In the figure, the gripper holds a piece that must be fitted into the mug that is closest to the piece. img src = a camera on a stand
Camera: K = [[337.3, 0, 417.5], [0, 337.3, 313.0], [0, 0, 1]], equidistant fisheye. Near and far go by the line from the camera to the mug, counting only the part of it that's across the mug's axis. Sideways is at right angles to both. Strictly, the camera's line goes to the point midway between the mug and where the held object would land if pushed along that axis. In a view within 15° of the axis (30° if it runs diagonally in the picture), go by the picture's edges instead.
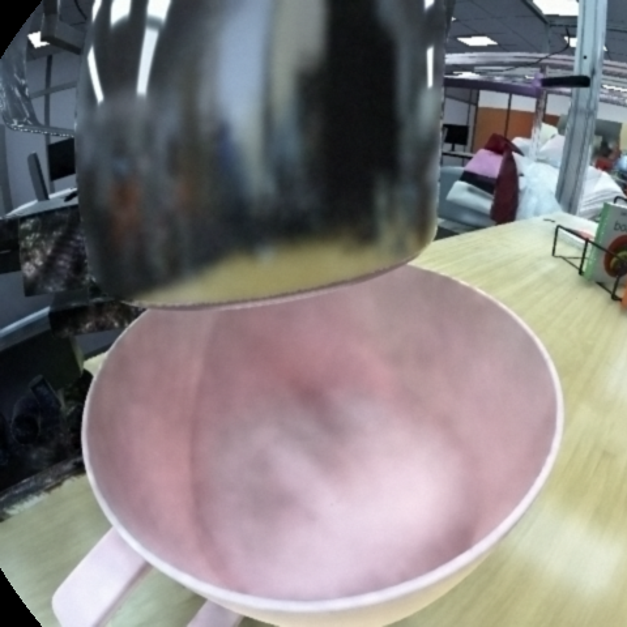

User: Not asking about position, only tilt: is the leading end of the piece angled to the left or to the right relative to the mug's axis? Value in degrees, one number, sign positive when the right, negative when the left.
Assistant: 0
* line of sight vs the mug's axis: 55°
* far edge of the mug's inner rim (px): [295, 258]
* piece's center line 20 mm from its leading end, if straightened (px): [258, 138]
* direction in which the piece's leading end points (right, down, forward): [-0.08, 0.86, 0.50]
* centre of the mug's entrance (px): [310, 342]
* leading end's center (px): [261, 229]
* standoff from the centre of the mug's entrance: 29.2 mm
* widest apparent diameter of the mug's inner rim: 468 px
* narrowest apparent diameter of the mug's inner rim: 337 px
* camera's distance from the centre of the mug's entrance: 8.7 cm
